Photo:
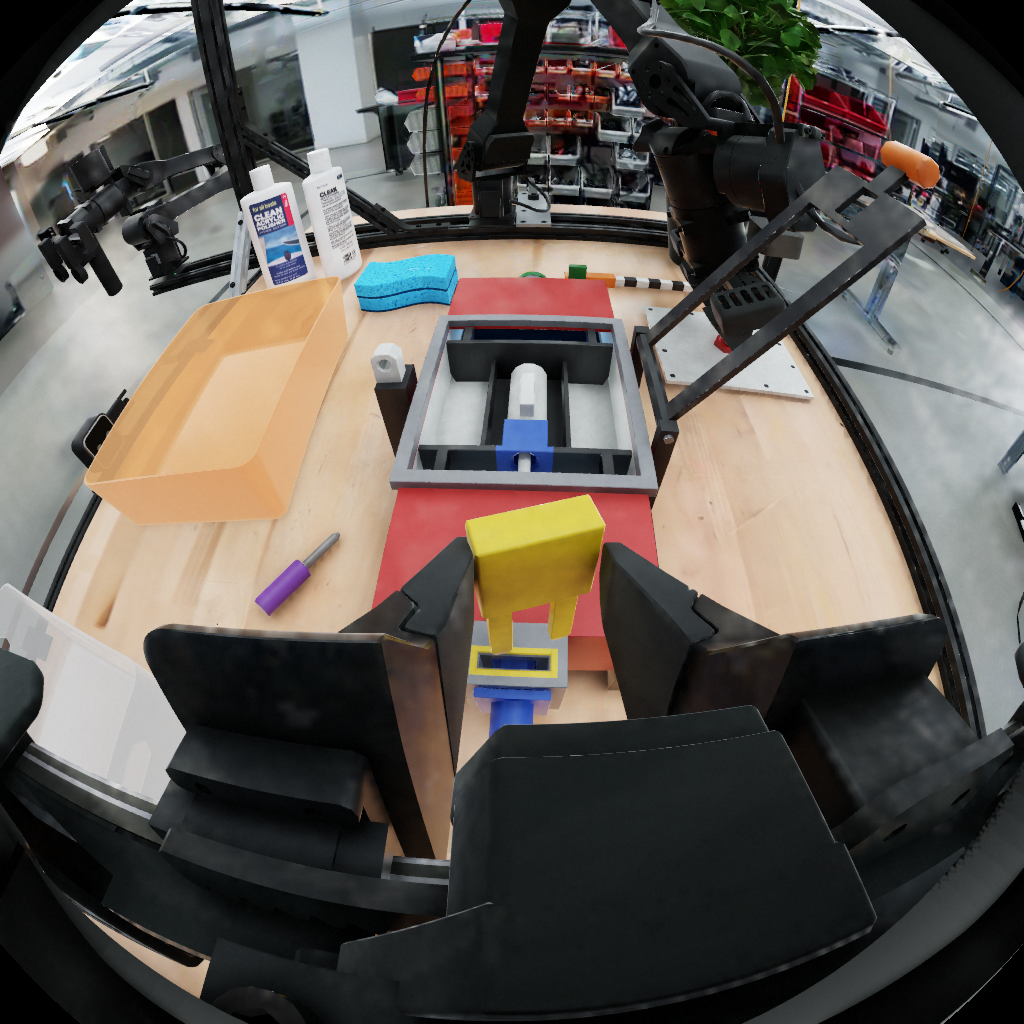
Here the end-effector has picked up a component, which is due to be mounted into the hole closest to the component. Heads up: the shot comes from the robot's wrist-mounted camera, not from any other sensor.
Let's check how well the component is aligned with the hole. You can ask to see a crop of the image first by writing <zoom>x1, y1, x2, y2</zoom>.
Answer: <zoom>370, 440, 660, 730</zoom>
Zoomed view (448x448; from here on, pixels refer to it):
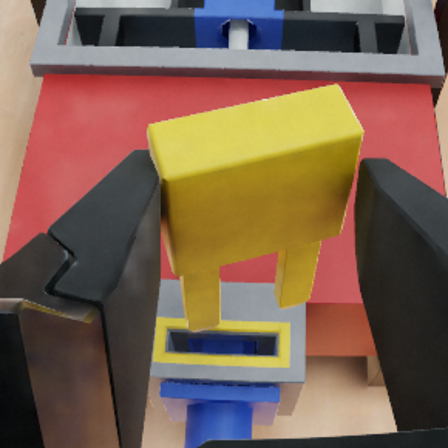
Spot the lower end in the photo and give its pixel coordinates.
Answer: (247, 315)
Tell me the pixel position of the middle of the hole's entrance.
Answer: (222, 342)
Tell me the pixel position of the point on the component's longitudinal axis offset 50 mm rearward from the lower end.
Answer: (254, 173)
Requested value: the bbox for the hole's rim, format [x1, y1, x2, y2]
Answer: [164, 327, 279, 357]
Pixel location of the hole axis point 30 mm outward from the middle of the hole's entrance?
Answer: (219, 303)
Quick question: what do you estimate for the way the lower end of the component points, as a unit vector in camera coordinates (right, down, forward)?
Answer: [0.01, 0.67, 0.74]
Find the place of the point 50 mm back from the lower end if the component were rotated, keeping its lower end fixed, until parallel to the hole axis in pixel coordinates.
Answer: (251, 207)
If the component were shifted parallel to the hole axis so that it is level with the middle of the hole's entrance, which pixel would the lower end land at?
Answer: (245, 353)
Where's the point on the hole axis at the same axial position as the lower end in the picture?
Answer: (219, 303)
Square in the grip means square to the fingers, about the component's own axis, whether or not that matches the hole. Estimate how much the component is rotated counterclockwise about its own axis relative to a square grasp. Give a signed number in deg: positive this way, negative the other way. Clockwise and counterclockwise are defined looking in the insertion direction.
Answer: 15
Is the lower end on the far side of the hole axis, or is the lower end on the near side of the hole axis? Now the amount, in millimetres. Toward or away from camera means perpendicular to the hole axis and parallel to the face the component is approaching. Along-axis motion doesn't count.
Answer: near side, 3.0 mm
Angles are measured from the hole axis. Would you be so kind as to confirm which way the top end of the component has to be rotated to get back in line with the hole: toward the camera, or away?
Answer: Toward
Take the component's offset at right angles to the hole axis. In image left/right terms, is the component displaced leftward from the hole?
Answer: No
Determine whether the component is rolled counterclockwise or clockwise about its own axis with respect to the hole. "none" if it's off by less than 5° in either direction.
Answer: counterclockwise
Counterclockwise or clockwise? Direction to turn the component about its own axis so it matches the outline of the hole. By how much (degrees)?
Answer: clockwise, 19°
